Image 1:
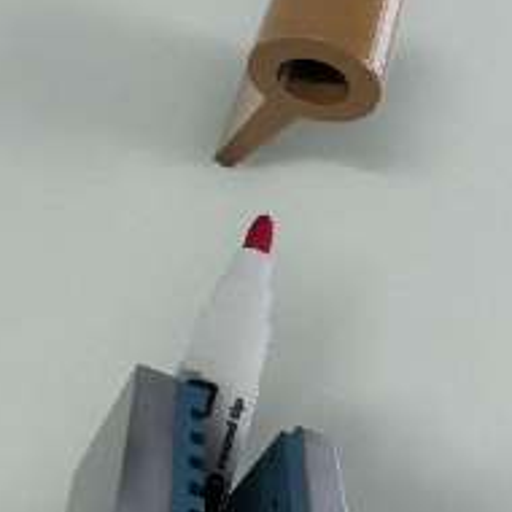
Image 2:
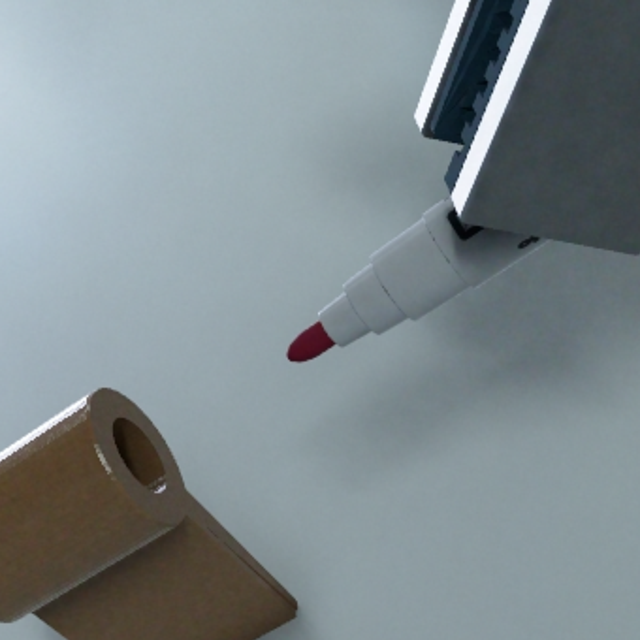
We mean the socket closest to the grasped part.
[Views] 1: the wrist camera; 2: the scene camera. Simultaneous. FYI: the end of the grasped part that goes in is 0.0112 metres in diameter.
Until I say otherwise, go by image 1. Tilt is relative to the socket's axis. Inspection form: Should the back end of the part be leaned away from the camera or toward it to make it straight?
The back end should be leaned 2° away from the camera.

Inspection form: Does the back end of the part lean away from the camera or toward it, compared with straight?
The back end leans 2° toward the camera.

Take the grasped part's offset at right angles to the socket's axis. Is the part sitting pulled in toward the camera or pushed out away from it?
Pulled in toward the camera, 1.6 mm.

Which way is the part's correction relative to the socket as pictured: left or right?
Right

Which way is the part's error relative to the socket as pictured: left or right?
Left
